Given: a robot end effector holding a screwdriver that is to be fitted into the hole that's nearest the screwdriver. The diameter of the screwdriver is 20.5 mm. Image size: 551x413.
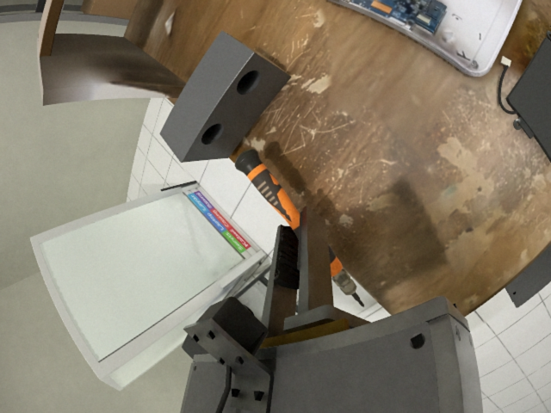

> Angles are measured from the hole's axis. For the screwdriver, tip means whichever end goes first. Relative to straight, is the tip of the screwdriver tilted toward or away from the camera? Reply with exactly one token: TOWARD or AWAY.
TOWARD
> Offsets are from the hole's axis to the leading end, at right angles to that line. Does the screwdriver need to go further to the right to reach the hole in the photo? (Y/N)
N
